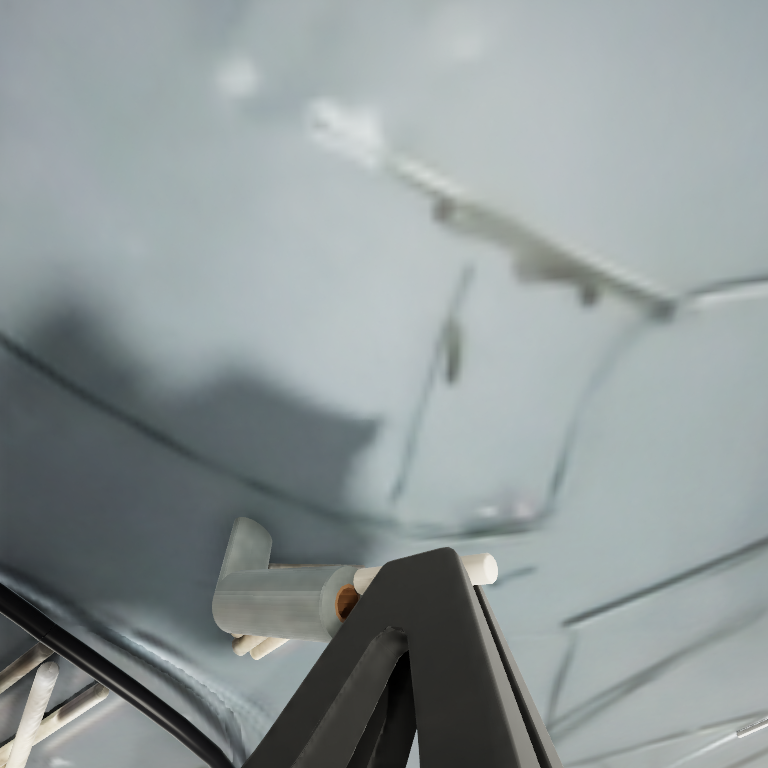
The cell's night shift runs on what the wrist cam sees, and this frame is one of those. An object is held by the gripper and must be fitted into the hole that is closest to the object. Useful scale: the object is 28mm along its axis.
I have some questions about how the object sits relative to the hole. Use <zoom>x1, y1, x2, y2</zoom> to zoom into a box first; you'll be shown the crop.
<zoom>320, 460, 560, 700</zoom>
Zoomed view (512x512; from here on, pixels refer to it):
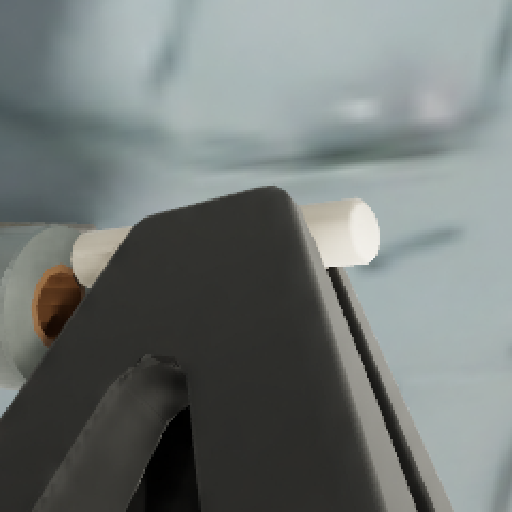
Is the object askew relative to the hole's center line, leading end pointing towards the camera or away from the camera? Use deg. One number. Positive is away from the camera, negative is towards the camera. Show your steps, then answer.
If it were straight, the object would be seen about 46° from end-on
It's seen about 49° from end-on
Its rear end leans 49 - 46 = 3° away from the camera, so its leading end points towards the camera
Answer: -3
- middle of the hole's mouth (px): [60, 306]
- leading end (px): [84, 259]
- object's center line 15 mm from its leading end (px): [223, 245]
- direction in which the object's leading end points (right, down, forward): [-0.78, 0.31, 0.54]
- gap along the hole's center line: 2.9 mm
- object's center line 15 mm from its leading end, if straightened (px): [218, 257]
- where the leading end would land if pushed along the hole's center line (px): [62, 260]
